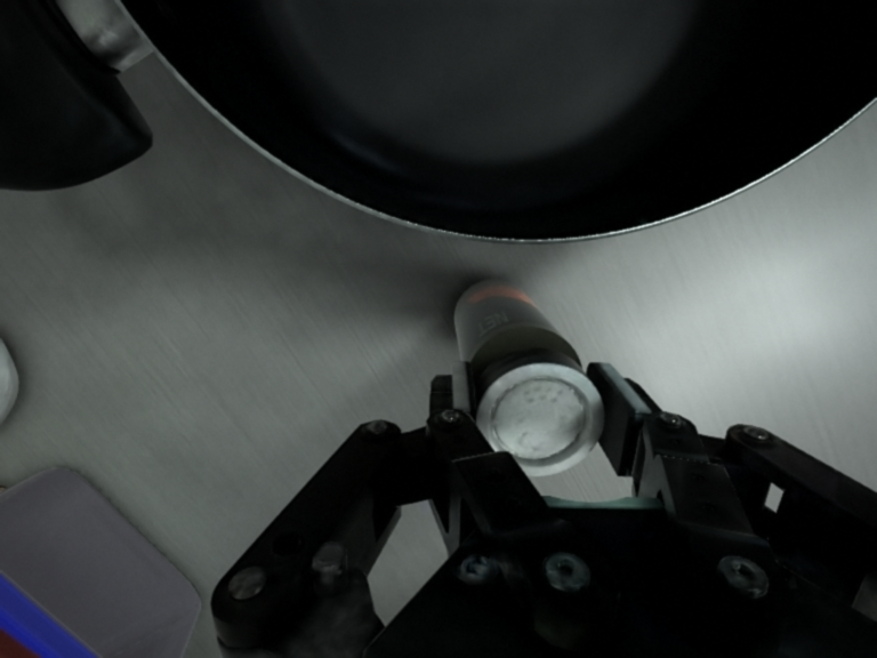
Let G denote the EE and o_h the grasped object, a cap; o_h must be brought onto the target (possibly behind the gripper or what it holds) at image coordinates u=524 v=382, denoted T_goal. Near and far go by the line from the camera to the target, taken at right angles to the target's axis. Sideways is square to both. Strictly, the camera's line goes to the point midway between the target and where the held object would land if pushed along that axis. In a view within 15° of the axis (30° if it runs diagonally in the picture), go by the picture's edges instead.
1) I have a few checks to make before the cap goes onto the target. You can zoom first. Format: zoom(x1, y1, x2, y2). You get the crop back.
zoom(410, 250, 660, 500)
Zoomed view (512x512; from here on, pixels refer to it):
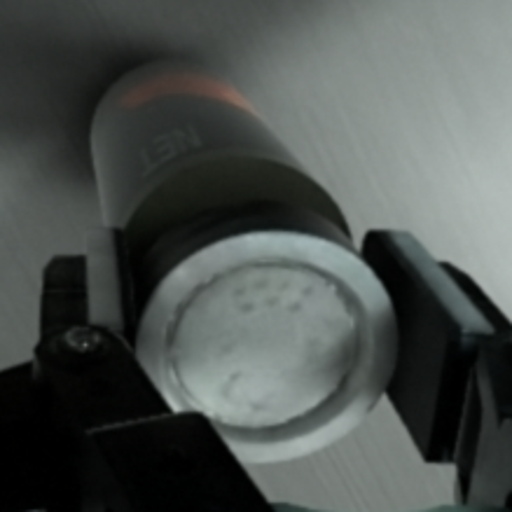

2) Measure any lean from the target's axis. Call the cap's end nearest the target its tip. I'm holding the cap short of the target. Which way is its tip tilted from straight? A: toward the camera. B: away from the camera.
A

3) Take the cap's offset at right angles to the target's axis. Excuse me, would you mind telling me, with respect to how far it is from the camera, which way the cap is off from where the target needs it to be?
Too far from the camera

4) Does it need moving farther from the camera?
No.

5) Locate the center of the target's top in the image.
(234, 271)

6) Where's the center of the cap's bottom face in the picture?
(248, 312)

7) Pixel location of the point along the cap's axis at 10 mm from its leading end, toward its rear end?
(261, 345)

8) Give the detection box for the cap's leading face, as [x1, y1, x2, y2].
[126, 199, 371, 416]

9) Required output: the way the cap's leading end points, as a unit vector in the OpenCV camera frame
[-0.01, -0.35, 0.94]

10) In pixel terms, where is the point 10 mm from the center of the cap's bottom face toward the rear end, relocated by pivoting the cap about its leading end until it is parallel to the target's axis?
(260, 341)

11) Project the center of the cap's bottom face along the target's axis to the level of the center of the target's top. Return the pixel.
(242, 299)
